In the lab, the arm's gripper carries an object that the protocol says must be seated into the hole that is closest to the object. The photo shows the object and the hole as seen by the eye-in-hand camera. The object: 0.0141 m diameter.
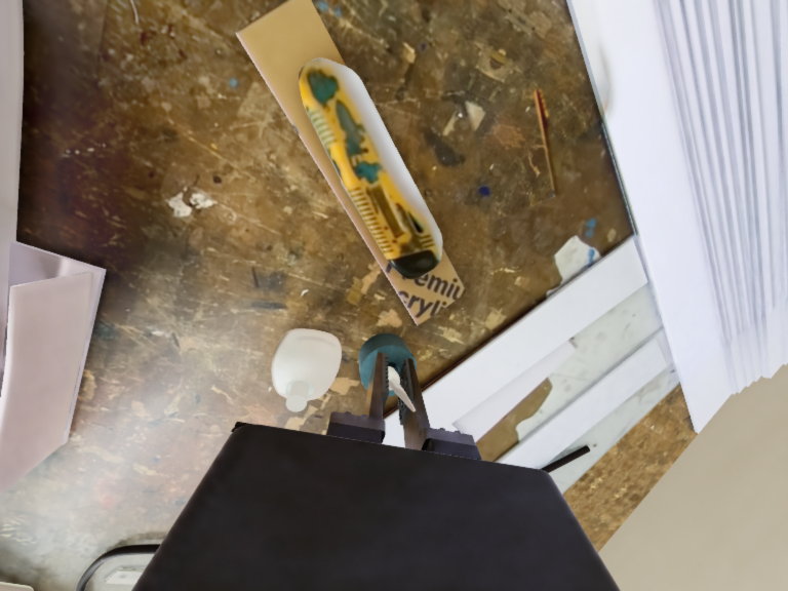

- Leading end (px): [387, 375]
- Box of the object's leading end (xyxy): [377, 366, 396, 385]
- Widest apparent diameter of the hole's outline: 22 px
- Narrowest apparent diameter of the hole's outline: 19 px
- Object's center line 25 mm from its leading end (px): [393, 383]
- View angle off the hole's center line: 32°
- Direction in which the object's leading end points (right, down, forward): [-0.18, 0.09, 0.98]
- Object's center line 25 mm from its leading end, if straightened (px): [393, 396]
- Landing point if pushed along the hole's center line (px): [386, 372]
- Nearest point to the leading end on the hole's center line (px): [390, 375]
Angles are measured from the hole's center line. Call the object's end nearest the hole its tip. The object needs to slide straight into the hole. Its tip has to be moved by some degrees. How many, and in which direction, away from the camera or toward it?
20 degrees, toward the camera.
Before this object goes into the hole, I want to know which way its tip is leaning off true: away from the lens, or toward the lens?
Away from the lens
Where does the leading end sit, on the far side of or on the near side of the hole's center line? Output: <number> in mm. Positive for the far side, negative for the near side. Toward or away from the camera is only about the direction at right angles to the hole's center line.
-0.7
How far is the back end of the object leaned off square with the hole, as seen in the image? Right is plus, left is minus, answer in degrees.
5°
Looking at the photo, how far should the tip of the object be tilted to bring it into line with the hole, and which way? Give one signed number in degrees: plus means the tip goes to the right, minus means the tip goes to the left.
5°
